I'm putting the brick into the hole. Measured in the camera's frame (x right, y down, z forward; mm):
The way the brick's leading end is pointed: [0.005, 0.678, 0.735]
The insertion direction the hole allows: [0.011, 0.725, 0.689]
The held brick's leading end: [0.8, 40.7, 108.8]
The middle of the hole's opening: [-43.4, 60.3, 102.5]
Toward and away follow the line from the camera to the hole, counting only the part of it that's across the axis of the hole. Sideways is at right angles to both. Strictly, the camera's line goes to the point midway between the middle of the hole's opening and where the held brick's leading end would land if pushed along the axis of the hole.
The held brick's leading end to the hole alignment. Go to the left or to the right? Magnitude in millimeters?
Left, 47.6 mm
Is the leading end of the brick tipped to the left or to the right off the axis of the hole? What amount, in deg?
Right, 2°
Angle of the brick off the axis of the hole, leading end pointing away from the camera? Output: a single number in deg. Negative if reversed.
4
